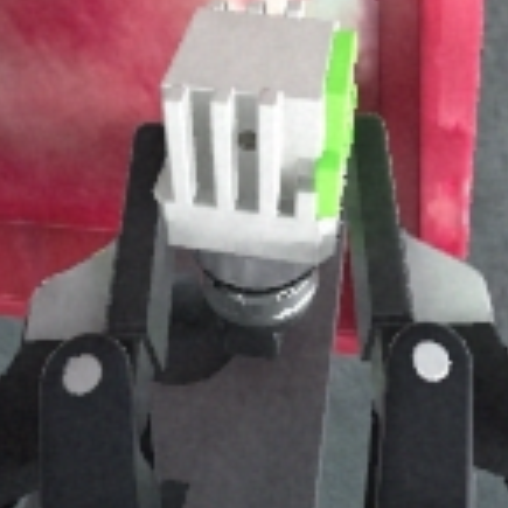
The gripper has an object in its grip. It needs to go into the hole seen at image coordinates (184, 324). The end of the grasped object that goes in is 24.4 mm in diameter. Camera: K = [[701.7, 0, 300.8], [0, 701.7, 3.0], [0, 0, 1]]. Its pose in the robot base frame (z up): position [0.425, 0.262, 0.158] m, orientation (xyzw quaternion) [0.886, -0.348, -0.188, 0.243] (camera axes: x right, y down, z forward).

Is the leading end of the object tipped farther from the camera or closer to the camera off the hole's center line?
closer
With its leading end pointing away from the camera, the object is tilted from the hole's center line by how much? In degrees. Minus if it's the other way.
-2
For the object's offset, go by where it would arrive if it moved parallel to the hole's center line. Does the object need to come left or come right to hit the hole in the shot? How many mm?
Left, 17.0 mm
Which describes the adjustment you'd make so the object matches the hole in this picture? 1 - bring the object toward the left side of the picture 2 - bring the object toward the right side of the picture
1
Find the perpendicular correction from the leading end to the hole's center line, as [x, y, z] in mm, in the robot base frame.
[-12.8, 14.0, -3.3]
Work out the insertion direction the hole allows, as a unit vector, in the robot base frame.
[-0.74, -0.67, 0.00]
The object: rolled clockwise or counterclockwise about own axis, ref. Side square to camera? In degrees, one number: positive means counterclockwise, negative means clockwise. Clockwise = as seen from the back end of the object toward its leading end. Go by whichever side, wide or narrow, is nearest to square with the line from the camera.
-11
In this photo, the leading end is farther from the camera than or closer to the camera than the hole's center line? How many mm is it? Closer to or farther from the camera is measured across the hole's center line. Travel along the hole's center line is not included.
9.0 mm closer
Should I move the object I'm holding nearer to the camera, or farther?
I should move it farther.
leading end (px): (260, 313)
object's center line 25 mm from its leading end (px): (259, 237)
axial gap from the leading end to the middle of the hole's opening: 16.1 mm
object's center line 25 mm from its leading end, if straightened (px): (260, 241)
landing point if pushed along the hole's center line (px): (260, 352)
